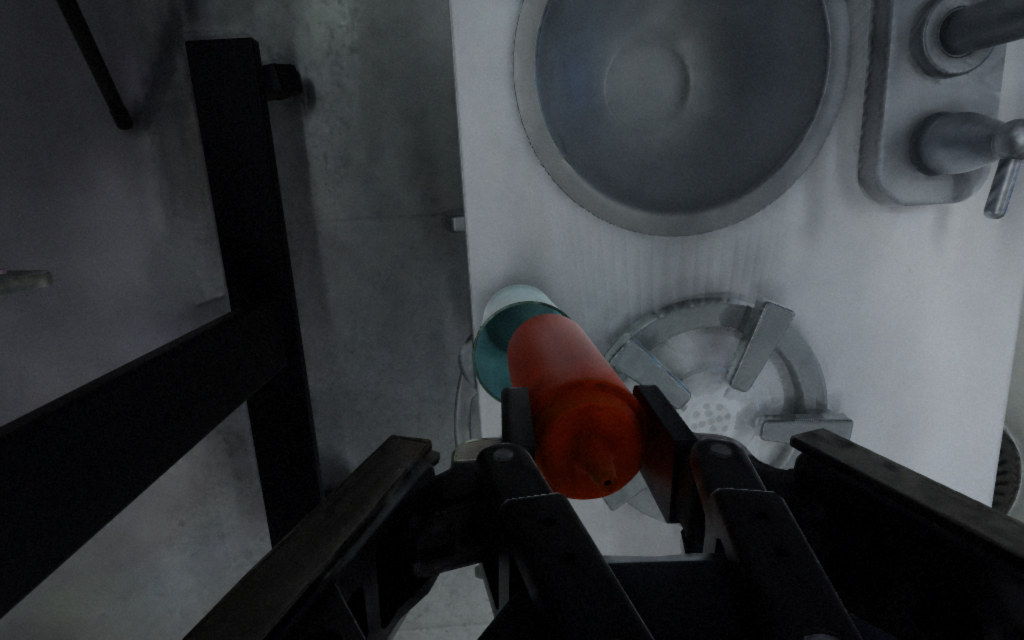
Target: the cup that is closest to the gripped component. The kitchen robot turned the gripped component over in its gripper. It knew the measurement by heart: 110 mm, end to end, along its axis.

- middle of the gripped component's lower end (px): (548, 353)
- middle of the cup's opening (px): (528, 356)
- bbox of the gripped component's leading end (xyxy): [507, 313, 589, 392]
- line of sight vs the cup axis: 17°
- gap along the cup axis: 5.6 mm
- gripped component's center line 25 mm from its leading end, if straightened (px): (555, 372)
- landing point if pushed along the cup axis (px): (546, 349)
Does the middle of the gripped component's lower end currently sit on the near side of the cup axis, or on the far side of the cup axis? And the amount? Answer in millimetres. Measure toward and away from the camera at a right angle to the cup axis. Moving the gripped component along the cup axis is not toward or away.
near side, 0.5 mm
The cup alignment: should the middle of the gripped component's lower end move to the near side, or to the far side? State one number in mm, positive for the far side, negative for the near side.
+0.5
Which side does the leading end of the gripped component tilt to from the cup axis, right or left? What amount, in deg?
left, 1°
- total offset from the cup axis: 8.2 mm
